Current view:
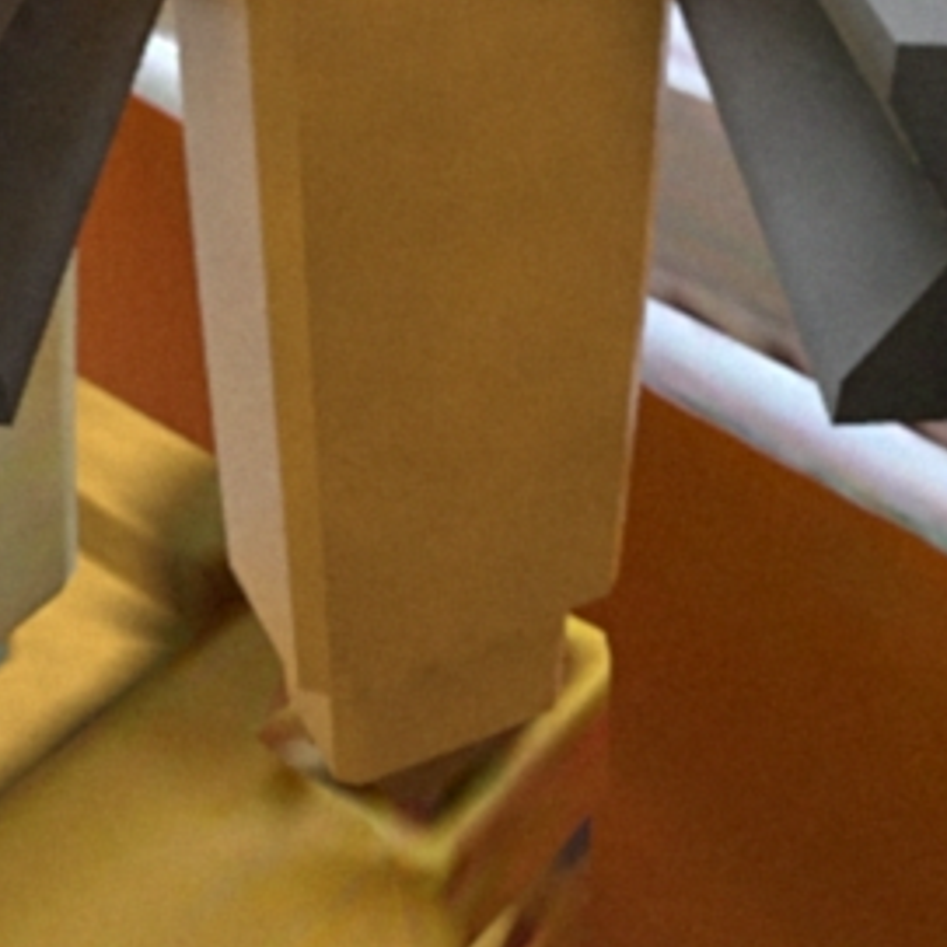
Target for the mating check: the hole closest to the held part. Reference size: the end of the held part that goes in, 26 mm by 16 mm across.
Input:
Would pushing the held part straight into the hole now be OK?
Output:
No. Swing the held part's upper end 4.6° left, pivoting on its leading end. Twist it 24.7° counterclockwise, as seen from its upper end. Move the held part 1.0 mm right and 5.0 mm farther from the camera. Then slide it straight in.
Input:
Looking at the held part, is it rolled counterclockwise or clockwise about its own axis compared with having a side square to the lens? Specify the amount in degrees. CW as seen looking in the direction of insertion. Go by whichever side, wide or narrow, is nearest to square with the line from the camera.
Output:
25.7° counterclockwise
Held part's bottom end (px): (423, 694)
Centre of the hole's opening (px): (433, 693)
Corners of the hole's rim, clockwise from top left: (293, 734), (449, 587), (567, 650), (414, 811)
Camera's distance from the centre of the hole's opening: 17.2 cm
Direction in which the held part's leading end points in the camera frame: [0.01, 0.87, 0.49]
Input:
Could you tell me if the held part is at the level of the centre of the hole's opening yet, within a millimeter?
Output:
No
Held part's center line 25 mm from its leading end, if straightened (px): (402, 534)
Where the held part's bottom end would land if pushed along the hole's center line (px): (428, 729)
